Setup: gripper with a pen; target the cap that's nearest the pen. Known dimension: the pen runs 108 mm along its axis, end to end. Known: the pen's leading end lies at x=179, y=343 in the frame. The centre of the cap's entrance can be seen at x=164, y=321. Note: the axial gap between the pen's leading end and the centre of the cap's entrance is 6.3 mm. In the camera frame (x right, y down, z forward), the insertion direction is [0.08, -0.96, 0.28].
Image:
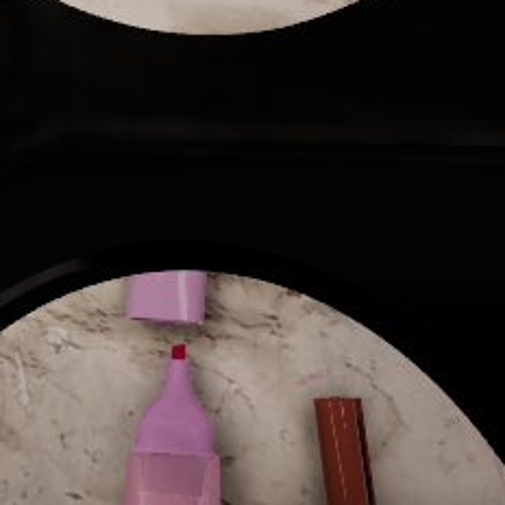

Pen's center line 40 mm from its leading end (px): x=172, y=494
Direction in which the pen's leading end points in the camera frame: [0.08, -0.83, 0.55]
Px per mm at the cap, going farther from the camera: 0.2
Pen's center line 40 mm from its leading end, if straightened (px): x=169, y=489
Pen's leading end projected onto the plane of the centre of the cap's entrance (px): x=180, y=322
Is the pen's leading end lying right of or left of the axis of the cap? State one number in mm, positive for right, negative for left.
5
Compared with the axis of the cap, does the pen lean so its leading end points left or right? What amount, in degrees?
Left, 1°
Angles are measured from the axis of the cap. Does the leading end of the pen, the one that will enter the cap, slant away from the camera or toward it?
away
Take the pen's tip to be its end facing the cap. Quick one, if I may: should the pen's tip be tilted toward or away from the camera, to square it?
Toward
